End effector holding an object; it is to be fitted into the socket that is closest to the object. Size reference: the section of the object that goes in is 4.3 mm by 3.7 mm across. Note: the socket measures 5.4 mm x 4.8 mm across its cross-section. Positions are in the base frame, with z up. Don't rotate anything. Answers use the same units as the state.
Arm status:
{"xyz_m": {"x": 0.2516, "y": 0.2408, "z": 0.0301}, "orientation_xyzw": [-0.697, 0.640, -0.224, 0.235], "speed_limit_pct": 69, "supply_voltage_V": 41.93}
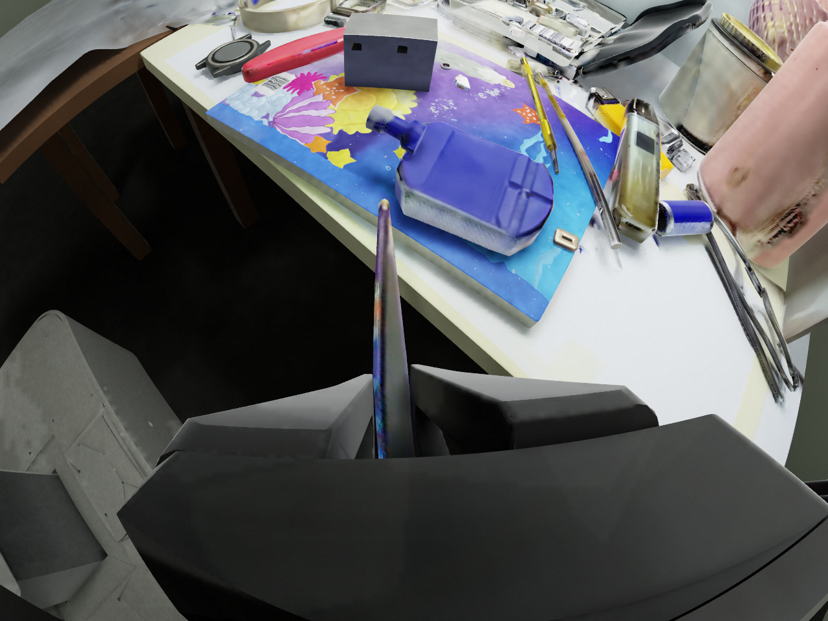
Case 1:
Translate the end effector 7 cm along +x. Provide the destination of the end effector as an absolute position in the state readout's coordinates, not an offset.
{"x": 0.3216, "y": 0.2408, "z": 0.0301}
